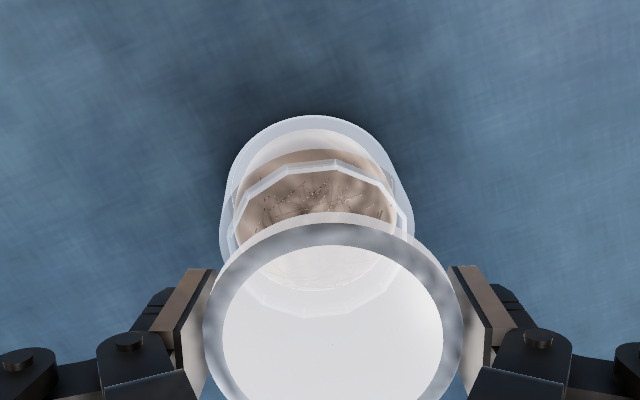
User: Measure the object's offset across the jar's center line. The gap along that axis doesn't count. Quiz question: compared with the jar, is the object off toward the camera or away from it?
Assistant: Toward it

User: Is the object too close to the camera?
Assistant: Yes.

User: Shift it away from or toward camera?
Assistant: Away

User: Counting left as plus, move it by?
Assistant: 1 mm

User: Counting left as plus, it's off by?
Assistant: -1 mm

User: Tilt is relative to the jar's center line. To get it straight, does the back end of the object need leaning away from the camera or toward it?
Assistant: Away from the camera

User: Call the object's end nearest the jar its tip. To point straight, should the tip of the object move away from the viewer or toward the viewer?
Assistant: toward

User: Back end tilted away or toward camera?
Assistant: toward

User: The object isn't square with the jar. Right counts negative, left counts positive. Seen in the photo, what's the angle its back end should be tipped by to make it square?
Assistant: -4°
